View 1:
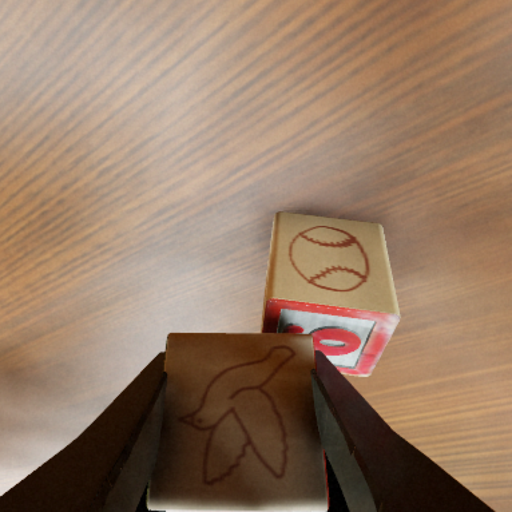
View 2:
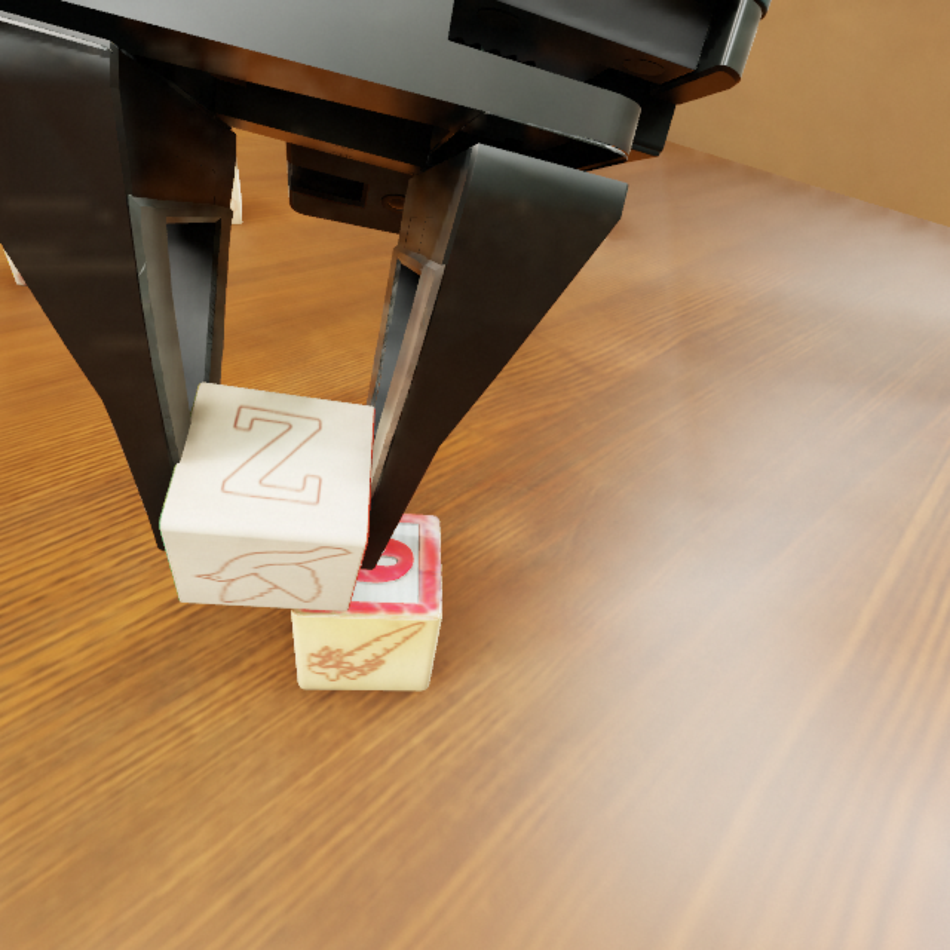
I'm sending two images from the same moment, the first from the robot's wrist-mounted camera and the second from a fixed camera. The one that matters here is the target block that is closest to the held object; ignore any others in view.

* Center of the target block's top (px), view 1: (322, 342)
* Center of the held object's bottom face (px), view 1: (240, 351)
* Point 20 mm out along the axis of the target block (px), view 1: (325, 431)
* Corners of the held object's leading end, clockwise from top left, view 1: (167, 330), (313, 331), (298, 369), (184, 368)
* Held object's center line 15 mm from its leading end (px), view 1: (239, 424)
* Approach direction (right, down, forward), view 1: [0.12, -0.64, 0.76]
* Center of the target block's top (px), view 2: (372, 559)
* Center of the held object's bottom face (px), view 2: (277, 541)
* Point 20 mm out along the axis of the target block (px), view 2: (375, 492)
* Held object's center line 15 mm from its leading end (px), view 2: (278, 502)
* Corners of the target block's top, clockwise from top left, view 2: (309, 506), (440, 514), (443, 619), (288, 615)
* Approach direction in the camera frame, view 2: [-0.15, 0.74, 0.66]
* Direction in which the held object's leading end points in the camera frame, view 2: [-0.27, 0.57, 0.77]
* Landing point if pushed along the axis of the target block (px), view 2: (278, 557)
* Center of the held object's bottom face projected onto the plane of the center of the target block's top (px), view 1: (243, 332)

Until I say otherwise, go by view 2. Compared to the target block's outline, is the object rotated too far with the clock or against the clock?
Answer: against

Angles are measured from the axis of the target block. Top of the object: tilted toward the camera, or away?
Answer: Toward

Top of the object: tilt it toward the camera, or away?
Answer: Away

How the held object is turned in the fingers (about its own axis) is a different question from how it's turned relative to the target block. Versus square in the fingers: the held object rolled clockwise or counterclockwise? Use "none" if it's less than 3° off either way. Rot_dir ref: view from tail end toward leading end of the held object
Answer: none

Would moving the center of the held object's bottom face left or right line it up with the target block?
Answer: Right

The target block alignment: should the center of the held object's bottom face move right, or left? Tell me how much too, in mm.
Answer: Right, 19 mm

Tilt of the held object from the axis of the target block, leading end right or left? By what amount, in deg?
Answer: Left, 5°

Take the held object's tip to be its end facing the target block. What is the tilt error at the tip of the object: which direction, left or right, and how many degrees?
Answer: Left, 5°
